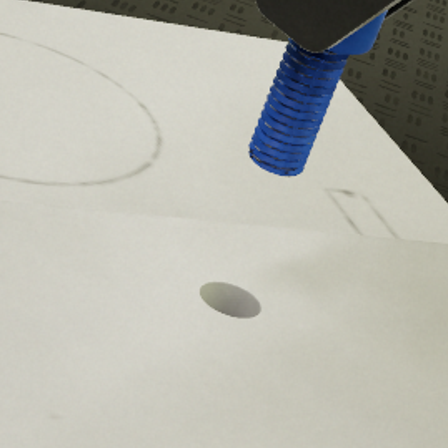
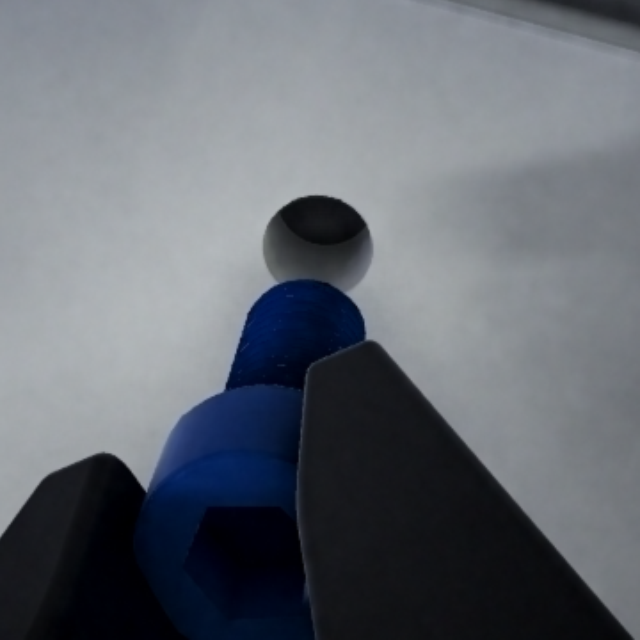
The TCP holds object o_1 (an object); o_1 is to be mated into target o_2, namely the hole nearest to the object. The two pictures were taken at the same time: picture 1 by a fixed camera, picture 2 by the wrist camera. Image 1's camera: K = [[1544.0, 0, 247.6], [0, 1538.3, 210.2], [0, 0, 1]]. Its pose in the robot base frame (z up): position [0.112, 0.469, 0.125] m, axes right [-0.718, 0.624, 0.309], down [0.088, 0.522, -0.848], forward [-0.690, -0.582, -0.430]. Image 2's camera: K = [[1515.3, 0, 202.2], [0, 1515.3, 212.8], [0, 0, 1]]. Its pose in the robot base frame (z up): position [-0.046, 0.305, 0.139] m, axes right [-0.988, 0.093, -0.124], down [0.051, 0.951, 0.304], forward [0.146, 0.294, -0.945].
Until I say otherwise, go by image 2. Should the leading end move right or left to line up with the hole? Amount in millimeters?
0.1 mm left
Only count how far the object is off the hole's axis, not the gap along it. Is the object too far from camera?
No
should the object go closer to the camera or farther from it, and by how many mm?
farther from the camera, 1.6 mm
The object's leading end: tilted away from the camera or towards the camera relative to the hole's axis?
Towards
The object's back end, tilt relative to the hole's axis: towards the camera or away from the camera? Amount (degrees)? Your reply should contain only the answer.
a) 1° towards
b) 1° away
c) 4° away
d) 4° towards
c
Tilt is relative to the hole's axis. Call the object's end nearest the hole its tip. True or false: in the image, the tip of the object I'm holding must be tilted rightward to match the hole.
False
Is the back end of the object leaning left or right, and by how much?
Left, 2°
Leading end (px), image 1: [275, 159]
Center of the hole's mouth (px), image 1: [230, 299]
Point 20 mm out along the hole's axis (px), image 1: [275, 178]
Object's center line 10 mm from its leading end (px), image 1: [299, 97]
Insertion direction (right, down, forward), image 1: [-0.31, 0.85, 0.43]
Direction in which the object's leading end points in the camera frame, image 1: [-0.31, 0.81, 0.49]
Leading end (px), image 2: [306, 330]
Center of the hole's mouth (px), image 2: [317, 248]
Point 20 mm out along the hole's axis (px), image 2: [302, 340]
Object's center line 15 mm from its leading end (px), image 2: [282, 437]
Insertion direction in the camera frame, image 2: [0.12, -0.30, 0.94]
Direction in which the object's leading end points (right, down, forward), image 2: [0.16, -0.36, 0.92]
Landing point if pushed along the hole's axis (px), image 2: [322, 230]
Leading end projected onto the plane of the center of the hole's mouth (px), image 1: [226, 292]
